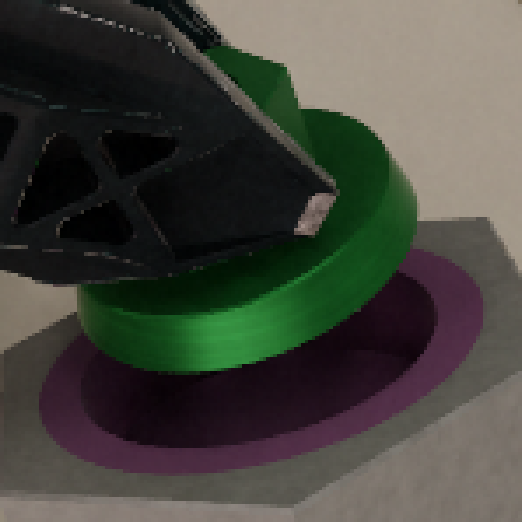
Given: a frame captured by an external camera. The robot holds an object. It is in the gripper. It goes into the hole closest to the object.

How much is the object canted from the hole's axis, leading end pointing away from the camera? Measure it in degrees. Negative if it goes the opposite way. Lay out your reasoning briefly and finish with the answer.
If it were straight, the object would be seen about 65° from end-on
It's seen about 55° from end-on
Its back end leans 65 - 55 = 10° towards the camera, so its leading end points away from the camera
Answer: 10
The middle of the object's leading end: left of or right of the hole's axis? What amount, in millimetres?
right, 1.5 mm
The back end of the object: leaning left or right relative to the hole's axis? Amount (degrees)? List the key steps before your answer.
Leading end at [242, 255]
10 mm back along its center line: [218, 189]
If it were straight, that would be at [224, 179]
The difference has a component of 7.7 px left
At about 8.78 px/mm, that's 7.7 / 8.78 = 0.9 mm
Its back end leans asin(0.9 / 10) = 5° that way, so its leading end points right
Answer: left, 5°
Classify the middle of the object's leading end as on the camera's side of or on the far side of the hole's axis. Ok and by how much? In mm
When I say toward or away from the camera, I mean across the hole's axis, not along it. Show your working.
Leading end at [242, 255], hole at [252, 348]
Gap along the axis ≈ 9.7 mm
Pushed straight in, it lands at [259, 325]
Its miss has a component of 20.6 px away from the camera
Scale that way ≈ 3.75 px/mm
Offset = 20.6 / 3.75 = 5.5 mm
Answer: far side, 5.5 mm
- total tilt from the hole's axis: 12°
